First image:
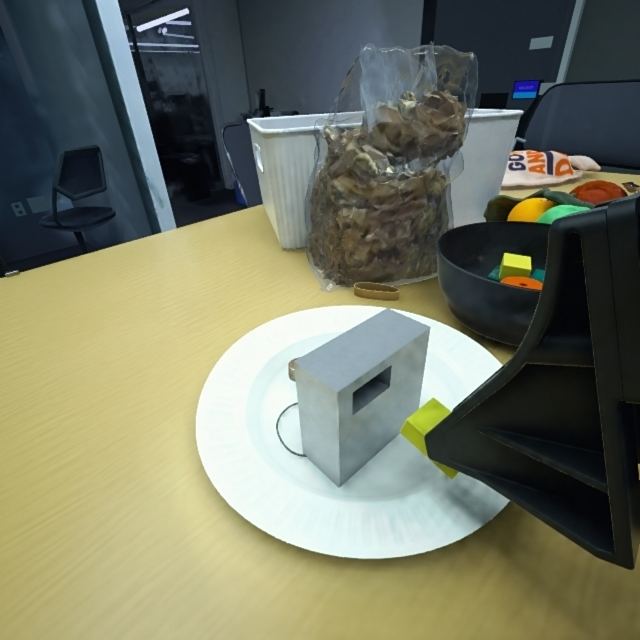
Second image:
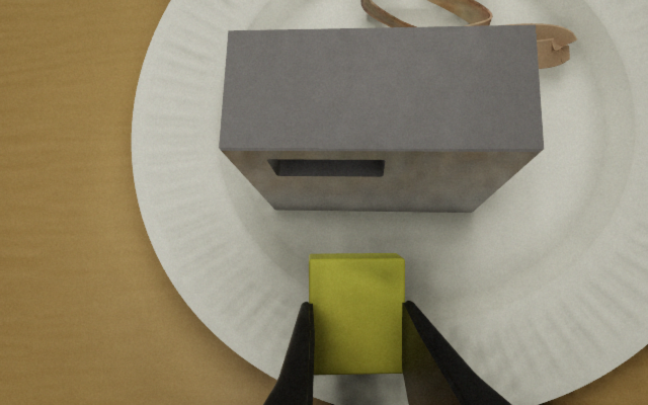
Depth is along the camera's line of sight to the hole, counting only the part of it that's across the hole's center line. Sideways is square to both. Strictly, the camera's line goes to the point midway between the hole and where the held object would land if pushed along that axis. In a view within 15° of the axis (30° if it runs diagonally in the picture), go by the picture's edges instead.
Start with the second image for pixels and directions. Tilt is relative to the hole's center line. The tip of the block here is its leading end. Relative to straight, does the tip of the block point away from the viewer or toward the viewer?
toward
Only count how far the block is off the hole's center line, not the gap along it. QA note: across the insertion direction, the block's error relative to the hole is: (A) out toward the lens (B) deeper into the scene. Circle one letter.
B
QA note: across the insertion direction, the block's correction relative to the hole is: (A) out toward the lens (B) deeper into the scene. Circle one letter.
A
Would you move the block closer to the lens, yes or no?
Yes
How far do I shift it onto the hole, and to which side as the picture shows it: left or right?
8.4 mm to the left
